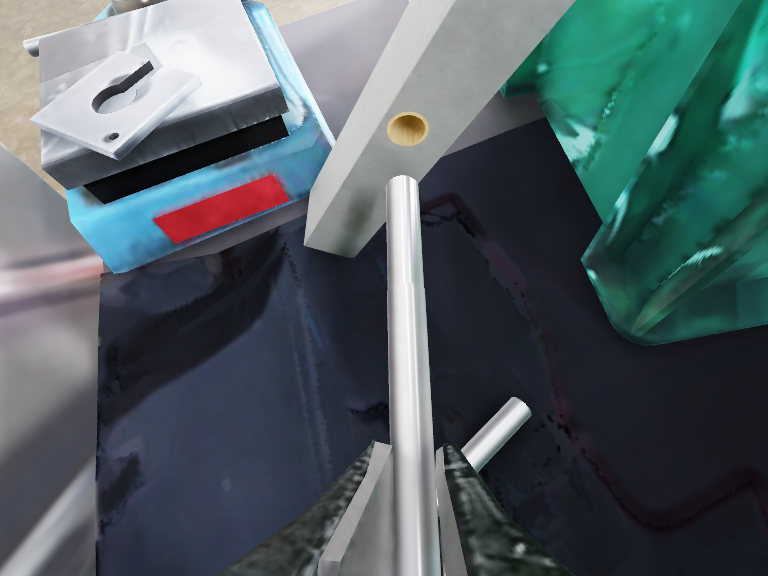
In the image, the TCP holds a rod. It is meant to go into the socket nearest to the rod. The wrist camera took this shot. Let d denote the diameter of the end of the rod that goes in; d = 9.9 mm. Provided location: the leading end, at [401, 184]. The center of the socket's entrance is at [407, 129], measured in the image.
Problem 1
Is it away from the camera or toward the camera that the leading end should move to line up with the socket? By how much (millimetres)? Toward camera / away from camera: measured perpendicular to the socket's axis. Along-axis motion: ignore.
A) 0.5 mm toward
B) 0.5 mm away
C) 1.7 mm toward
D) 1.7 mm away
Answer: C
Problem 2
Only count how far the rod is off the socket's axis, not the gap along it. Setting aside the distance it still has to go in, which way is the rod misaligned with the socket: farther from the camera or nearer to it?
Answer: Farther
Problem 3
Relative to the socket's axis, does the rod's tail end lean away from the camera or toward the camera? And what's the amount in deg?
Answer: Away, 6°
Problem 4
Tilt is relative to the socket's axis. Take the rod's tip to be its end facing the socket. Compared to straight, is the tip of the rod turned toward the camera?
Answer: Yes
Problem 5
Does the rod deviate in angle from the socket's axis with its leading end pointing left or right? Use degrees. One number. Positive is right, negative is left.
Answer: -1
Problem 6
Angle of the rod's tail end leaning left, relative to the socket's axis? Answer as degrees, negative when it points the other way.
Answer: -1
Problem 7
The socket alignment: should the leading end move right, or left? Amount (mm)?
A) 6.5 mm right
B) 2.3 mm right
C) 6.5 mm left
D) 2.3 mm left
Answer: B
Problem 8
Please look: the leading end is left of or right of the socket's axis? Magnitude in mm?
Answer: Left, 2.3 mm
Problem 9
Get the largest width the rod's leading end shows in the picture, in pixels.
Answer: 32 px
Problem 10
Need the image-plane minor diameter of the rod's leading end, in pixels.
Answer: 20 px
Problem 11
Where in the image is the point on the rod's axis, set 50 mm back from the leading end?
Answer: [408, 343]
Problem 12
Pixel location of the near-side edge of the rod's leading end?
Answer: [401, 173]
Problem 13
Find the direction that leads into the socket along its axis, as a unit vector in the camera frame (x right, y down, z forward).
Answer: [0.01, -0.88, 0.47]
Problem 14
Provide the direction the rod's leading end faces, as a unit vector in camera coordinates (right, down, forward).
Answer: [-0.01, -0.93, 0.37]
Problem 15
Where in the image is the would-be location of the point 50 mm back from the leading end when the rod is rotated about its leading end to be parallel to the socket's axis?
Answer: [405, 337]
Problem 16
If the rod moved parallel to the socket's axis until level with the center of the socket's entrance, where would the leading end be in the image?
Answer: [401, 134]
